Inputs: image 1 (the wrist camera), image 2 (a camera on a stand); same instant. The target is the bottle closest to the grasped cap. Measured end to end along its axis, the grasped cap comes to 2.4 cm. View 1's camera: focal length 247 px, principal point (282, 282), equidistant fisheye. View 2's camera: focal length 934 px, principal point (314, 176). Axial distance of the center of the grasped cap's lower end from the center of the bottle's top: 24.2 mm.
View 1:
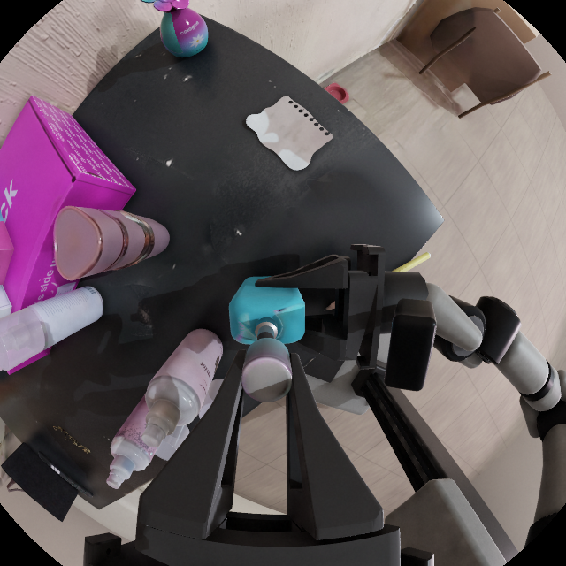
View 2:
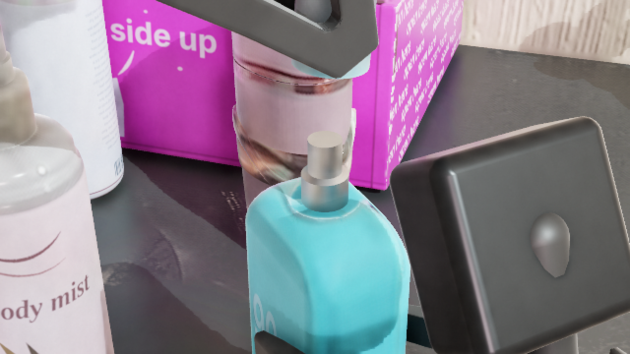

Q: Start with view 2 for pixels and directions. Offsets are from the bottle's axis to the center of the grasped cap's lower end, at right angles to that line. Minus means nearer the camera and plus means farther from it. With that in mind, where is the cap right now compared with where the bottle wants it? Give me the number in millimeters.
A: -1 mm
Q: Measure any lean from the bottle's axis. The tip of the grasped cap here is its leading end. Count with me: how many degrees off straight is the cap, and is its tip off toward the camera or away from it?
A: 2 degrees, toward the camera.
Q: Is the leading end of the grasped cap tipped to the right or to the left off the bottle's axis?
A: left
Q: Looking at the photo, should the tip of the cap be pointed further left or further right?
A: It should be pointed further right.
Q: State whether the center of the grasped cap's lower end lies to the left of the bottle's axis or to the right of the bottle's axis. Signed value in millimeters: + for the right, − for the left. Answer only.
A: 1
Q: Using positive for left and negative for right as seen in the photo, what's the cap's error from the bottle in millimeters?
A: -1 mm
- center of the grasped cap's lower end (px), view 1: (267, 358)
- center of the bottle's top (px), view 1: (265, 339)
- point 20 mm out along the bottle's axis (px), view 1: (264, 355)
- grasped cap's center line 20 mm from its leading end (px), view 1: (266, 376)
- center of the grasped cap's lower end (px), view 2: (330, 63)
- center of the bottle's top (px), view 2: (325, 139)
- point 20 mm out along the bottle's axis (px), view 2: (325, 75)
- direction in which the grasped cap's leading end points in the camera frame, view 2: [-0.07, 0.87, 0.49]
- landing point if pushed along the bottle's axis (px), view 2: (330, 141)
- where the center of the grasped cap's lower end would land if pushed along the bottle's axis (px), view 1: (268, 338)
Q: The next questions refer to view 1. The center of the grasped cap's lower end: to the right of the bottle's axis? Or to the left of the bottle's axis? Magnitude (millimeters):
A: right, 2 mm
